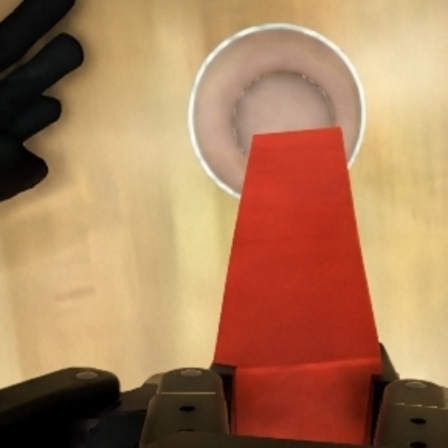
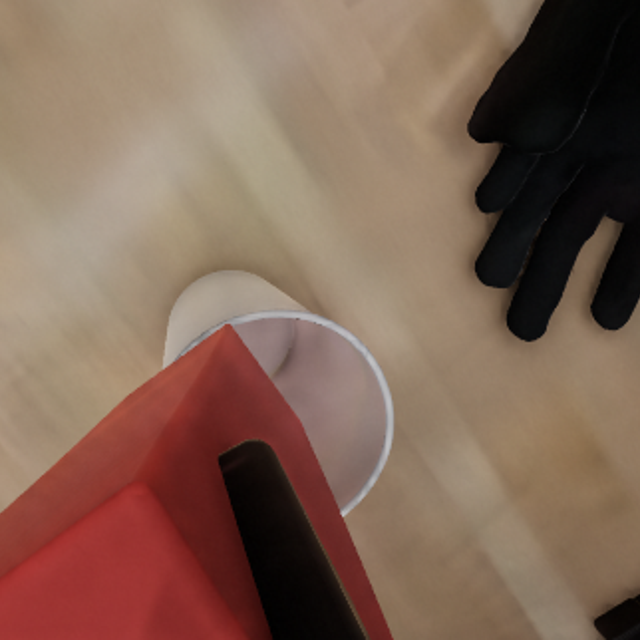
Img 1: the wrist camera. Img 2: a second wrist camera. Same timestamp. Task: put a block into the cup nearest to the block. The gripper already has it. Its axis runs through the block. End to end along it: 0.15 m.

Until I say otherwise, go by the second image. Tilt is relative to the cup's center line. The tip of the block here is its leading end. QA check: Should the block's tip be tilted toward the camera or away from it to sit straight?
The tip should be tilted 20° toward the camera.

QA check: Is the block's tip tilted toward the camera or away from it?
The tip is tilted 20° away from the camera.

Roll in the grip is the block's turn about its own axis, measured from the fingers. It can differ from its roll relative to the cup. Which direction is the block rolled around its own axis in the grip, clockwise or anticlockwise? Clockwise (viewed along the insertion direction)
anticlockwise

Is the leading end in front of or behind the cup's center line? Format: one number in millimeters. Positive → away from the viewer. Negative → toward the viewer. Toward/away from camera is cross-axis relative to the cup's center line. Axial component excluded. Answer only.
-19.7

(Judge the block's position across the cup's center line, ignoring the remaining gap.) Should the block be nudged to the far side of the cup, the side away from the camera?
Yes

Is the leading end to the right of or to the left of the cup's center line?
left

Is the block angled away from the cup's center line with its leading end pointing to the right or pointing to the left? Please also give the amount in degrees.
right, 4 degrees

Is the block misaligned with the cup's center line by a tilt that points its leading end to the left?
no
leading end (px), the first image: (301, 169)
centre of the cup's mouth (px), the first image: (277, 117)
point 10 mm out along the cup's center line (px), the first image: (276, 117)
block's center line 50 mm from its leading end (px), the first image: (301, 223)
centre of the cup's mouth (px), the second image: (273, 432)
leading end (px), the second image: (214, 409)
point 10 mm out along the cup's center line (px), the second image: (281, 450)
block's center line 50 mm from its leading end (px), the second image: (201, 456)
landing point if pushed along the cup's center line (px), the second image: (209, 394)
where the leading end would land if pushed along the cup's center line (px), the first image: (301, 168)

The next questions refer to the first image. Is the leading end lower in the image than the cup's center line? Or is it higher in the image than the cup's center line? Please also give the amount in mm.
lower, 22.1 mm
